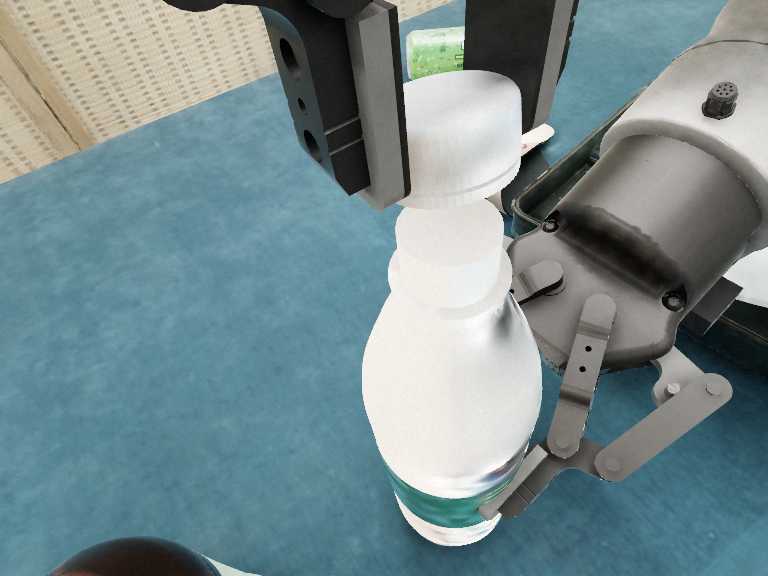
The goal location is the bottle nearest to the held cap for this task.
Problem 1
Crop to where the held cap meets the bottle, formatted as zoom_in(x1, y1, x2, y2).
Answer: zoom_in(310, 40, 600, 330)
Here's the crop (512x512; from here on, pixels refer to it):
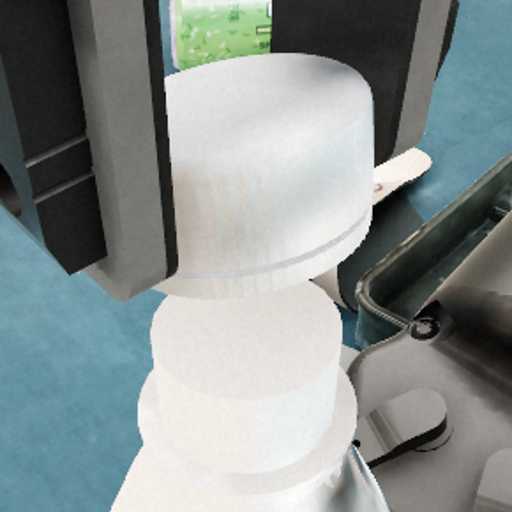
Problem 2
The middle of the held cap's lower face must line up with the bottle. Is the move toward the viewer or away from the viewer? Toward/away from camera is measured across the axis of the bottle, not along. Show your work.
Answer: Lower end at [243, 232], bottle at [244, 327]
Gap along the axis ≈ 8.6 mm
Pushed straight on, it lands at [243, 282]
Its miss has a component of 45.4 px away from the viewer
Scale that way ≈ 5.12 px/mm
Offset = 45.4 / 5.12 = 8.9 mm
=> toward
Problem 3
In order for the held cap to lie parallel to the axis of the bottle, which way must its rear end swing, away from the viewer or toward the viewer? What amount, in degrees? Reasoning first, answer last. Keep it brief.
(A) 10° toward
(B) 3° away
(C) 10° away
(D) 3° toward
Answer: Lower end at [243, 232]
10 mm back along its center line: [233, 159]
If it were straight, that would be at [243, 165]
The difference has a component of 8.8 px away from the viewer
At about 4.85 px/mm, that's 8.8 / 4.85 = 1.8 mm
Its rear end leans asin(1.8 / 10) = 10° that way, so its lower end points toward the viewer
=> A
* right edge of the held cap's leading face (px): [371, 213]
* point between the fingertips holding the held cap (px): [227, 148]
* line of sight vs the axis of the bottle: 45°
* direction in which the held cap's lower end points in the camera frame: [0.21, 0.74, 0.64]
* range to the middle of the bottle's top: 11.1 cm
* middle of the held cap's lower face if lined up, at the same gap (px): [245, 277]
